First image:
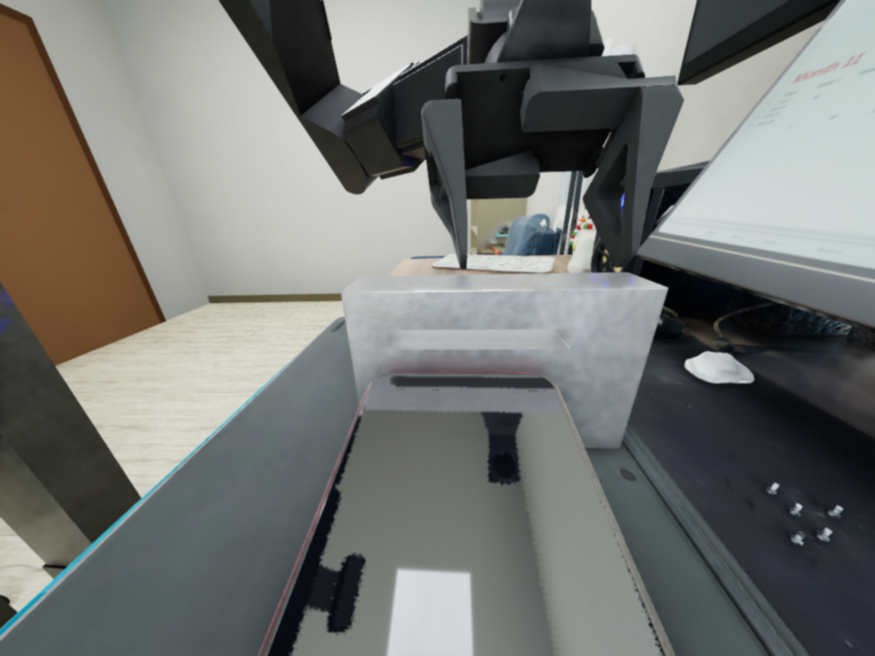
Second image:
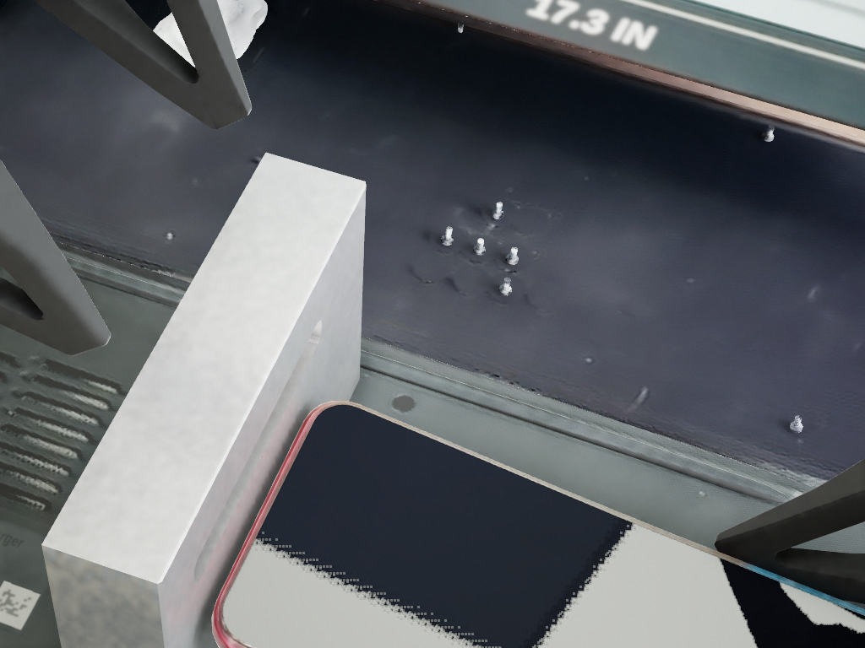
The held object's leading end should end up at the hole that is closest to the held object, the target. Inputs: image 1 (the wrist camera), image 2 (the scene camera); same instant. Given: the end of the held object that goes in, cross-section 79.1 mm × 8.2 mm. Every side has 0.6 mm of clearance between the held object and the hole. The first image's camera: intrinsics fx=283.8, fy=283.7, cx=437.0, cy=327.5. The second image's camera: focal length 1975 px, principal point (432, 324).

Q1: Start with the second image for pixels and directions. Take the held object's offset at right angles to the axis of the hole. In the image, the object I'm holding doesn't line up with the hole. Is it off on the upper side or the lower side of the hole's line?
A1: lower
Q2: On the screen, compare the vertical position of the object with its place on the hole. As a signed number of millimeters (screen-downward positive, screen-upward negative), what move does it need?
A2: -15 mm
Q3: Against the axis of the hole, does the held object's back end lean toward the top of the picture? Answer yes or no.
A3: no
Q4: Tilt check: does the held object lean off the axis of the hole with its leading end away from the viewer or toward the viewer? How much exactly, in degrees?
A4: 7° toward
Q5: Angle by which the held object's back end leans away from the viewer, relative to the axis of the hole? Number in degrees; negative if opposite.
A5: 7
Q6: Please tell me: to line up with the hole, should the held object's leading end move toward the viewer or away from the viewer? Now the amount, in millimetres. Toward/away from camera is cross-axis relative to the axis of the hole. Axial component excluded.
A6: 11 mm toward
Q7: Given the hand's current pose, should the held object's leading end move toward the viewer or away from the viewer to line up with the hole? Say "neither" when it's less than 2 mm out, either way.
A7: toward
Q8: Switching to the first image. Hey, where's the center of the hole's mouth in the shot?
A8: (477, 339)
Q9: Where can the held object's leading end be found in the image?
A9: (460, 376)
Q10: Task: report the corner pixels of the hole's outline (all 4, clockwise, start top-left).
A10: (383, 330), (575, 329), (572, 349), (385, 349)
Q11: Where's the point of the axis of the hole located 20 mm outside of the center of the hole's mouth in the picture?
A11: (481, 363)
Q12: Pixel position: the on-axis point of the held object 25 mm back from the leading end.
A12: (462, 421)
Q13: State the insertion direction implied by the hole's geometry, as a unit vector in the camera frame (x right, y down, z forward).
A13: [0.05, -0.40, 0.92]
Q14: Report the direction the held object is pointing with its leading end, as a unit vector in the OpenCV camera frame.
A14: [0.04, -0.51, 0.86]
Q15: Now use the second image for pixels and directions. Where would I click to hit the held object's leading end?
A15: (260, 510)
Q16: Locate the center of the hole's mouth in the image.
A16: (261, 445)
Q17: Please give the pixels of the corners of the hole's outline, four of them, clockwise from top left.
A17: (321, 314), (321, 337), (194, 589), (193, 567)
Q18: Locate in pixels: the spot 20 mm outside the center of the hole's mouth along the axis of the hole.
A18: (338, 470)
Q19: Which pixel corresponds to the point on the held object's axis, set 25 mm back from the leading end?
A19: (354, 547)
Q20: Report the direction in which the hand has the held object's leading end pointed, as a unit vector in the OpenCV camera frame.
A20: [-0.93, -0.36, 0.07]
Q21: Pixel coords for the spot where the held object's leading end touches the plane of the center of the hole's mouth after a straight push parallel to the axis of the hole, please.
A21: (251, 507)
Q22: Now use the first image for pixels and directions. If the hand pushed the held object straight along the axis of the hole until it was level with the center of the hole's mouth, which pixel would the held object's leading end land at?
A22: (460, 373)
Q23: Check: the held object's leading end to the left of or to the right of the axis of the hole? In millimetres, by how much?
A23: 9 mm left
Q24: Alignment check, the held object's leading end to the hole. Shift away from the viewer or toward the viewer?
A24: toward
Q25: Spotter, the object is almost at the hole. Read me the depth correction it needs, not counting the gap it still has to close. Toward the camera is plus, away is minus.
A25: +16 mm
